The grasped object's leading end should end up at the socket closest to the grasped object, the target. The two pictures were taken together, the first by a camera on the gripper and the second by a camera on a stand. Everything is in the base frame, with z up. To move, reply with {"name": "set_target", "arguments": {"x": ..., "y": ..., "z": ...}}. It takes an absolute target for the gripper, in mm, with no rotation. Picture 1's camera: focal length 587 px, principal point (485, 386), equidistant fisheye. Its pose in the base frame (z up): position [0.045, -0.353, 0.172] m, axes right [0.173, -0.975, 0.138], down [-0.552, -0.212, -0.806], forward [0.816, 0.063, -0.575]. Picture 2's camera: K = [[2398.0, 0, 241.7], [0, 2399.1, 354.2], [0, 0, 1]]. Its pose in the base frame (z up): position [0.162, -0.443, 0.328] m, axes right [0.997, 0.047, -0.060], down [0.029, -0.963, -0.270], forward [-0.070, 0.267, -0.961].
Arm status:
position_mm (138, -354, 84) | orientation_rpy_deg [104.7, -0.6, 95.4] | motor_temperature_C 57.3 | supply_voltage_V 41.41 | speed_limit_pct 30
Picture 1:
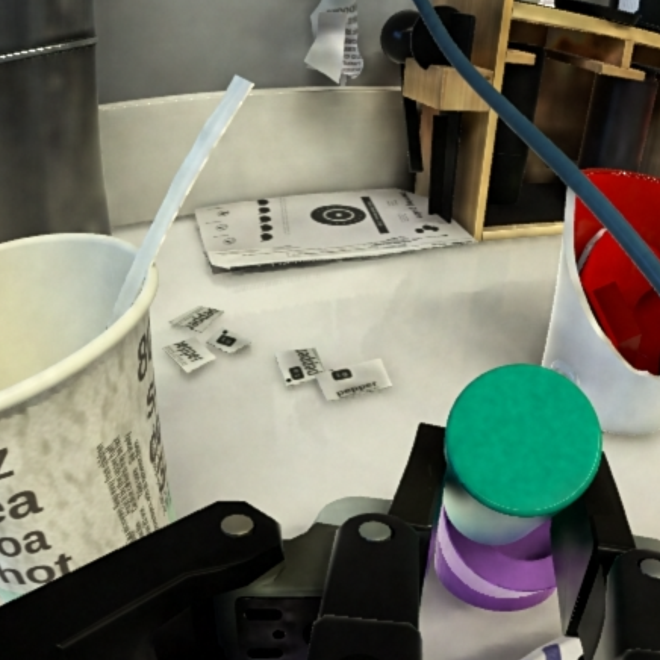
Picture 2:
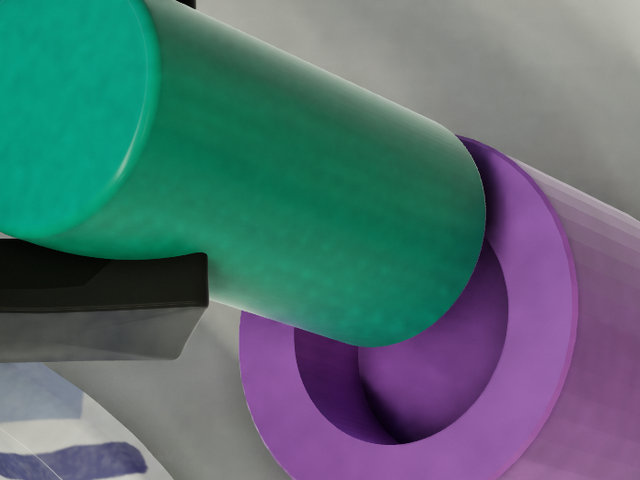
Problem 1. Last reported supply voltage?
41.41 V

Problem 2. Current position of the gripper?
(138, -354, 84)
